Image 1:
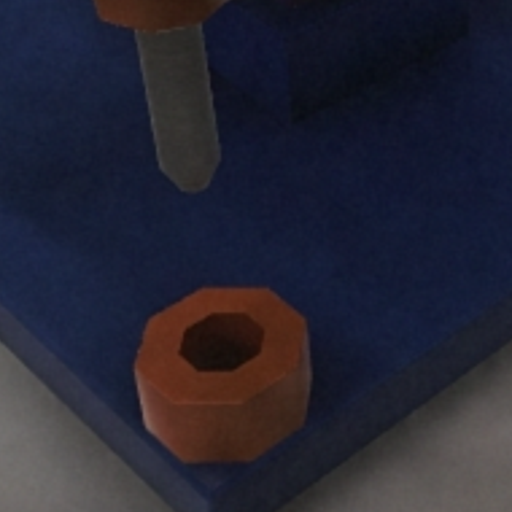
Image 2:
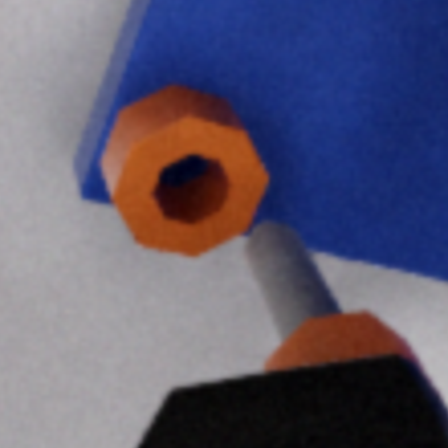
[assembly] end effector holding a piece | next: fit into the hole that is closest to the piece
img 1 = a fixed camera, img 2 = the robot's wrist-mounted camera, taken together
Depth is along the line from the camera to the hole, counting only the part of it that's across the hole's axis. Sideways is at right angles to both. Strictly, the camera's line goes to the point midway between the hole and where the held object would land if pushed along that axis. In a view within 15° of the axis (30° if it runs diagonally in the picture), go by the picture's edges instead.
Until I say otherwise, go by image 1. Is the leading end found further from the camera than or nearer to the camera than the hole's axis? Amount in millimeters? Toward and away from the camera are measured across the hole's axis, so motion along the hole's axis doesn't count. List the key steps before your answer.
Image 1: leading end at (194, 184), hole at (222, 341)
Image 2: leading end at (264, 233), hole at (192, 189)
Let g be the gap along the axis, d the offset away from image 1's camera, and s the offset to the right in image 1
s ≈ -0.7 mm
In image 1 it looks 19.4 mm out along the axis: 0.69 g + 0.72 d = 19.4
In image 2 it looks 5.7 mm across the axis (right is positive): 0.95 d + 0.32 s = 5.7
Solving: g = 21.6 mm, d = 6.2 mm
So: further, 6.2 mm

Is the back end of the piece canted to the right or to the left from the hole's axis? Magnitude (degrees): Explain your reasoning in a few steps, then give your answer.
Leading end at (194, 184)
20 mm back along its center line: (172, 54)
If it were straight, that would be at (175, 52)
The difference has a component of 3.0 px to the left
At about 9.36 px/mm, that's 3.0 / 9.36 = 0.3 mm
Its back end leans asin(0.3 / 20) = 1° that way, so its leading end points to the right
So: left, 1°
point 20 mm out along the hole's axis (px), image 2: (224, 264)
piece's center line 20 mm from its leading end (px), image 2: (311, 327)
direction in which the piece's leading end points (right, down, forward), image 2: [-0.27, -0.39, 0.88]
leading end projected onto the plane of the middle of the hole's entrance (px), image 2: (224, 156)
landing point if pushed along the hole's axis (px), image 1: (211, 308)

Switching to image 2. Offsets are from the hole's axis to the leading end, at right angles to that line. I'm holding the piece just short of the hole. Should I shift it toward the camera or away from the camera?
I should shift it away from the camera.

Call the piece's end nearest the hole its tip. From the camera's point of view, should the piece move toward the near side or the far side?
Toward the far side.
